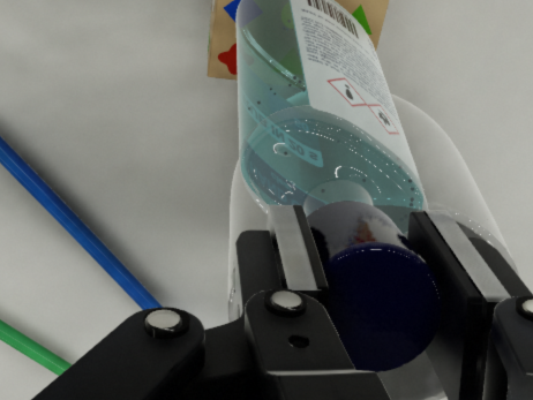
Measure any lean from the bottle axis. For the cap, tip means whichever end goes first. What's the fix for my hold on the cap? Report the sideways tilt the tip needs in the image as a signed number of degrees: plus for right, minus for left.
7°
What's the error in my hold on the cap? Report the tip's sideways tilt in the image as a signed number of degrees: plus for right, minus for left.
-7°
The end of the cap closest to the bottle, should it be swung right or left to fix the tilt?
It should be swung right.
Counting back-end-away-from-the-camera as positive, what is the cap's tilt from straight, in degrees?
-19 degrees
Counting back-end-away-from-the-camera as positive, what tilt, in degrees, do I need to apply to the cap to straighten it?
19 degrees
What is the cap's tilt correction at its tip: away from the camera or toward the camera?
The tip needs 19° toward the camera.
